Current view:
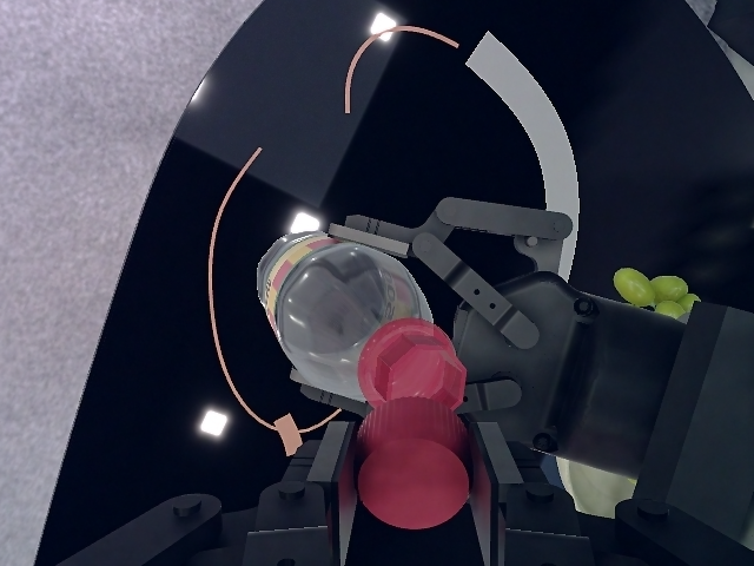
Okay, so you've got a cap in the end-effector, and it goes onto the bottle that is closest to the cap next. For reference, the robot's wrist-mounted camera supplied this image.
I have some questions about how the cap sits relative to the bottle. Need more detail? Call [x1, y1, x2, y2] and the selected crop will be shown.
[240, 266, 540, 566]
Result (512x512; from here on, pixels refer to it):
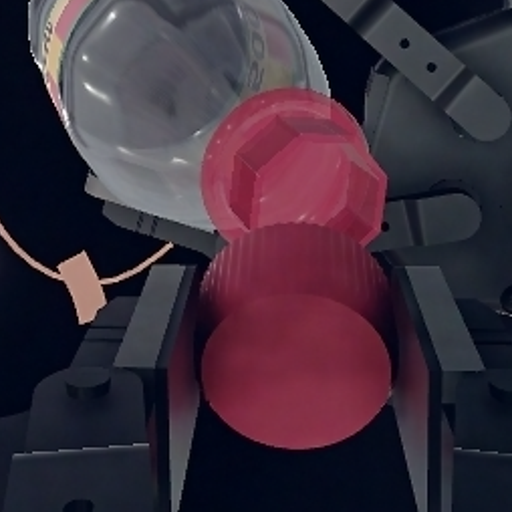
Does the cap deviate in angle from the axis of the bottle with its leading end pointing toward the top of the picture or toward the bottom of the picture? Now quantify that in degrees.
Up, 12 degrees
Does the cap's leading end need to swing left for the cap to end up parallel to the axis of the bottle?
Yes
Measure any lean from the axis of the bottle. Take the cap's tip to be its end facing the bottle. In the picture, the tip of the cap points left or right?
right
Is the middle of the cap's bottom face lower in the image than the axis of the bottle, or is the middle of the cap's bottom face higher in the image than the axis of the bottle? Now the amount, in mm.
Lower, 13.4 mm
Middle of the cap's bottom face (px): [295, 305]
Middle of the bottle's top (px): [320, 202]
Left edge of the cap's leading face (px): [198, 297]
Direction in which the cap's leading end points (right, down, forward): [0.05, -0.35, 0.94]
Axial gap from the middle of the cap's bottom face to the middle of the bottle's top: 8.6 mm
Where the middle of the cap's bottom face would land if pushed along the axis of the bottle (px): [277, 284]
